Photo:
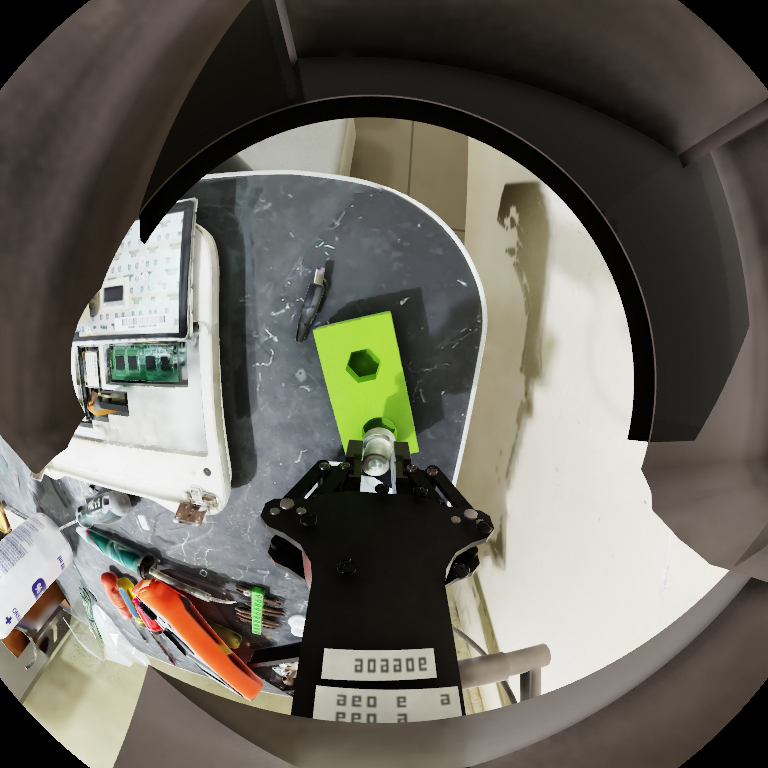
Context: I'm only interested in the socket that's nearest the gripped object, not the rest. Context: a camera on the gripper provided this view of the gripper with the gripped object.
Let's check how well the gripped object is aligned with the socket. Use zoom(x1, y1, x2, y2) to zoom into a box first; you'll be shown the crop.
zoom(330, 410, 430, 510)
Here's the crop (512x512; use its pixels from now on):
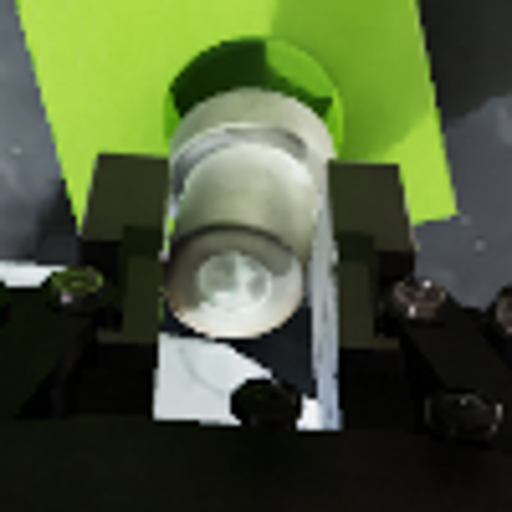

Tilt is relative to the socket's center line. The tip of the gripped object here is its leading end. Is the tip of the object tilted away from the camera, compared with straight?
No

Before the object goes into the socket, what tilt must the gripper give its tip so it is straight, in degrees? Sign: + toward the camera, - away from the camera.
-10°

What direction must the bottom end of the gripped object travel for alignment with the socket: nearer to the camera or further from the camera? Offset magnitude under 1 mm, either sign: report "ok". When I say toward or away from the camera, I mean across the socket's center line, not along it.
Nearer

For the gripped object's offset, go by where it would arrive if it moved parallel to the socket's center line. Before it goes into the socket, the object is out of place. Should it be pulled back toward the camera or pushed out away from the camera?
Pulled back

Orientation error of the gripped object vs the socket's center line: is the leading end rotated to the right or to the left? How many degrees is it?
Right, 1°
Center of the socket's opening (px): (253, 124)
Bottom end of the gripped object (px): (252, 158)
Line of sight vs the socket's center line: 23°
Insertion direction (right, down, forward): [-0.02, -0.25, 0.97]
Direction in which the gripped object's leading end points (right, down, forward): [-0.01, -0.41, 0.91]
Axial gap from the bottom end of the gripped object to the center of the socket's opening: 7 mm
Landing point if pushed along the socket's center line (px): (251, 136)
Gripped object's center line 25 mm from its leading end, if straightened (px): (254, 253)
